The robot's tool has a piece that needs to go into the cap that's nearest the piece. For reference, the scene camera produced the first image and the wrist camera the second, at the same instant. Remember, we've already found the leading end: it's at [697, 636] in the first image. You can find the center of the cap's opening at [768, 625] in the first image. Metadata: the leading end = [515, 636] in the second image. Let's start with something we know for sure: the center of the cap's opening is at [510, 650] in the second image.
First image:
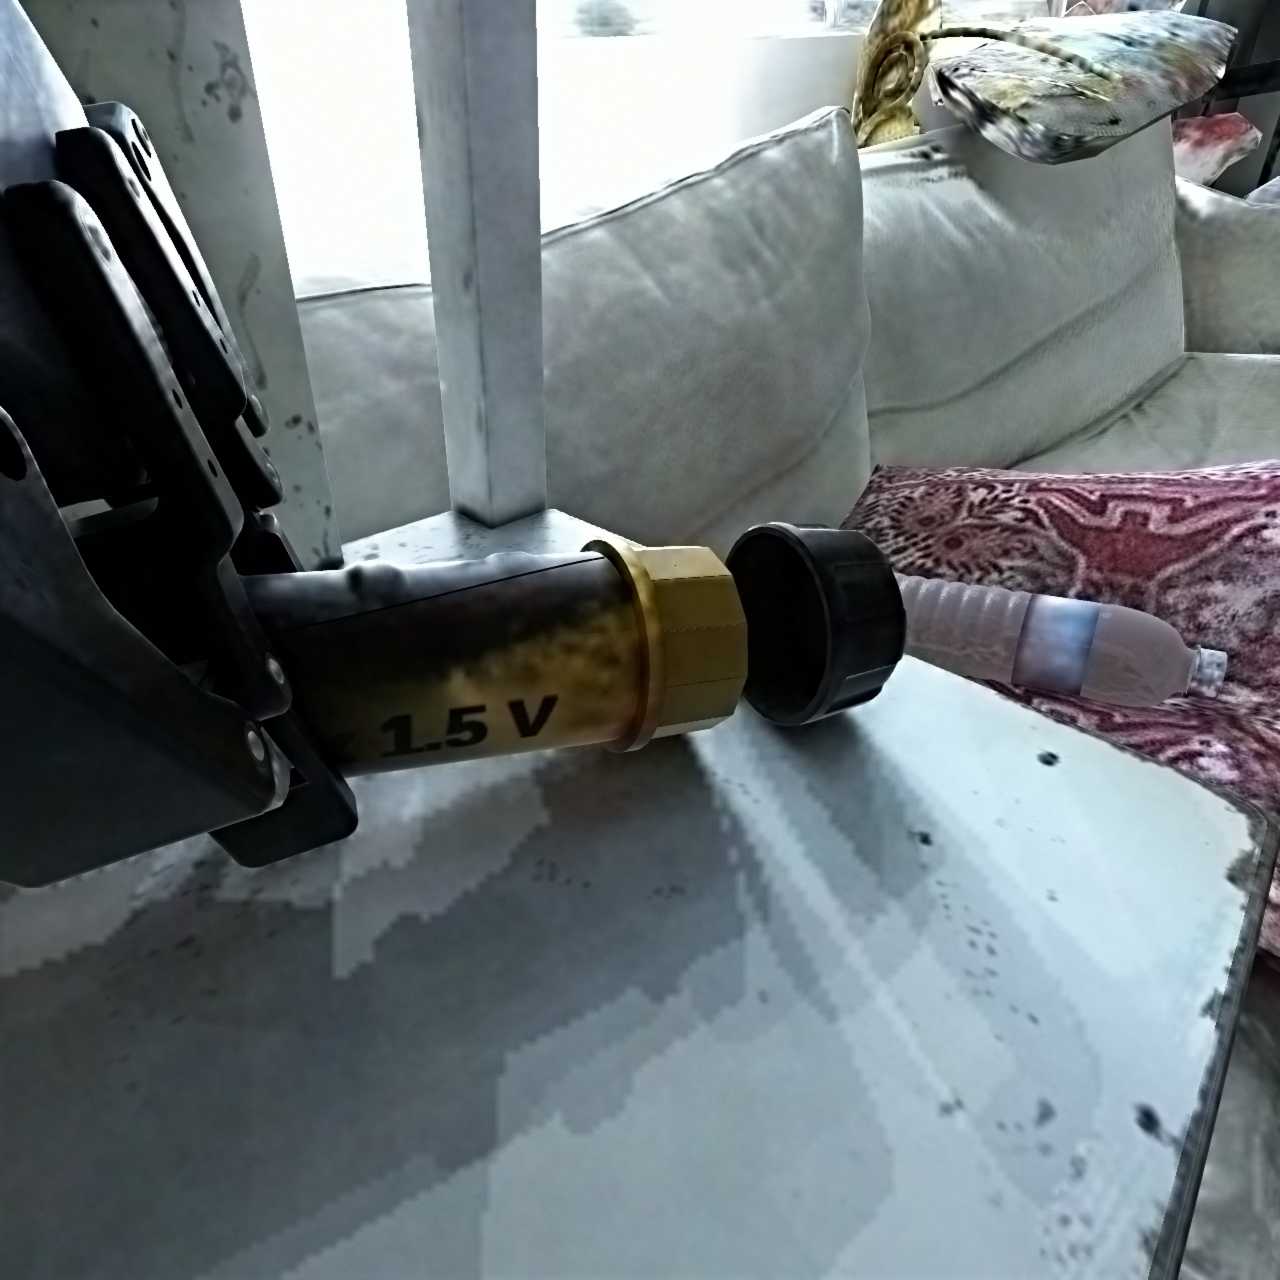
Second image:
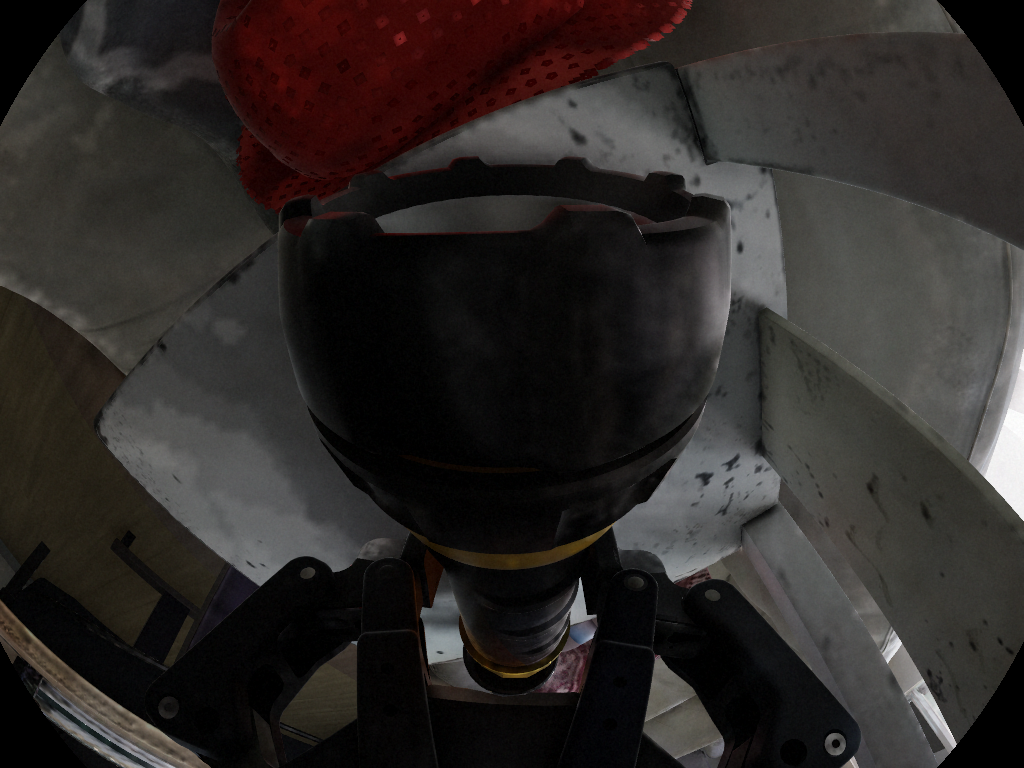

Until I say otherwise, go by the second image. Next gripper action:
Swing the piece's tail end 3° away from the camera, pivoting on its leading end. Move the piece 2.5 mm left and 1.9 mm towards the camera. Then push it straight in.
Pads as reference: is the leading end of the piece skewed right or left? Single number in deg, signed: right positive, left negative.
2
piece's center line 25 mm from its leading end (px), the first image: [605, 646]
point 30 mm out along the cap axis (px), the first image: [663, 642]
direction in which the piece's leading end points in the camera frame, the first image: [0.90, -0.10, 0.43]
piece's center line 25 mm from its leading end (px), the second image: [514, 622]
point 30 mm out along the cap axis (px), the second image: [509, 633]
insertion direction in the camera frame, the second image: [0.01, 0.83, 0.56]
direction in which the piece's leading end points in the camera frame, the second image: [0.02, 0.79, 0.61]
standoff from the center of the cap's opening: 19.0 mm
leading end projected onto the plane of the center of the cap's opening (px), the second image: [515, 647]
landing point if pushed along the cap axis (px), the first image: [761, 626]
